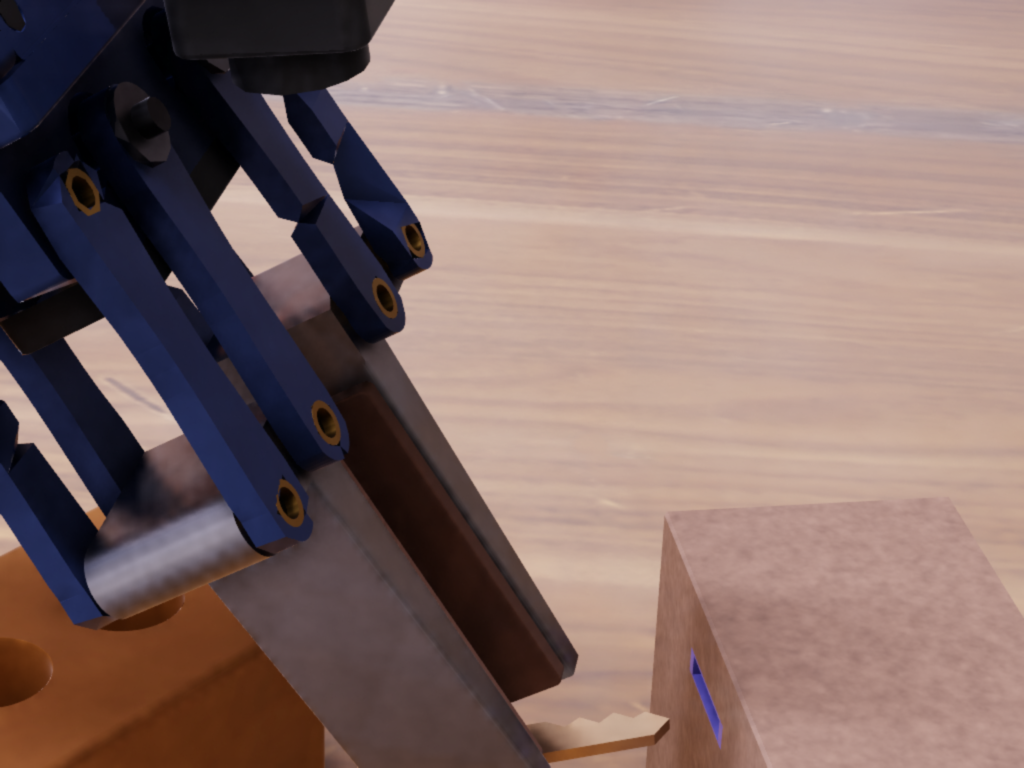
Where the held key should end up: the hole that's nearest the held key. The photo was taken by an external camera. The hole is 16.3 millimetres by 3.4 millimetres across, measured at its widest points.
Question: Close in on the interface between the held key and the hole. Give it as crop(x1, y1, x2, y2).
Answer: crop(460, 458, 770, 768)
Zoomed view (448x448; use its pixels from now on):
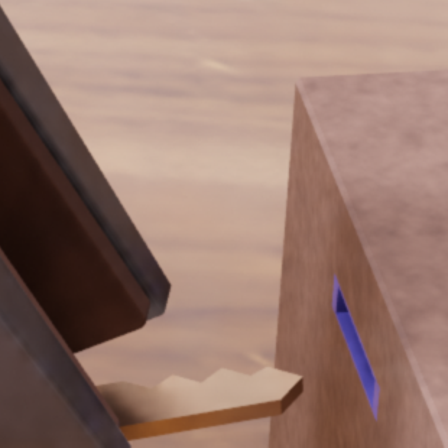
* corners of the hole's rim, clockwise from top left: (338, 285), (375, 380), (372, 408), (335, 312)
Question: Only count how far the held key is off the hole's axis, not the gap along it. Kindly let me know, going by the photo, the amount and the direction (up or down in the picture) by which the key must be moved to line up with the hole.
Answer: Up, 4 mm
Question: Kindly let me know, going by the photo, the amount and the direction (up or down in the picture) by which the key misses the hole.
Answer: Down, 4 mm
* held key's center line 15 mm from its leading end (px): (156, 408)
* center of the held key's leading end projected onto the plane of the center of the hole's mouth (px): (358, 381)
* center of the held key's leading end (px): (303, 385)
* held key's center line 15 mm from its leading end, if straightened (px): (155, 395)
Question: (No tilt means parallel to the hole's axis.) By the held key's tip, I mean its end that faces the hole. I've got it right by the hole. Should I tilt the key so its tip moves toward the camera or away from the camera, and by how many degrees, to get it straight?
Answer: Tip away from the camera, 3°
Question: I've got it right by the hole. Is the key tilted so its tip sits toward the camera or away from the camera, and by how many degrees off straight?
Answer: Tip toward the camera, 3°
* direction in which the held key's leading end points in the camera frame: [0.98, -0.13, 0.12]
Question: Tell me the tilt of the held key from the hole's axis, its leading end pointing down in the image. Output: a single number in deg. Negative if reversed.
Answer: -5
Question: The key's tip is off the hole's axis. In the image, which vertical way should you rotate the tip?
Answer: Down
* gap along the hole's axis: 6 mm
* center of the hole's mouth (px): (355, 345)
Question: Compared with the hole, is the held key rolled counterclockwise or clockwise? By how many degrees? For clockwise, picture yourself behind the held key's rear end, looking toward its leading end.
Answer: clockwise, 1°
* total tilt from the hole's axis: 6°
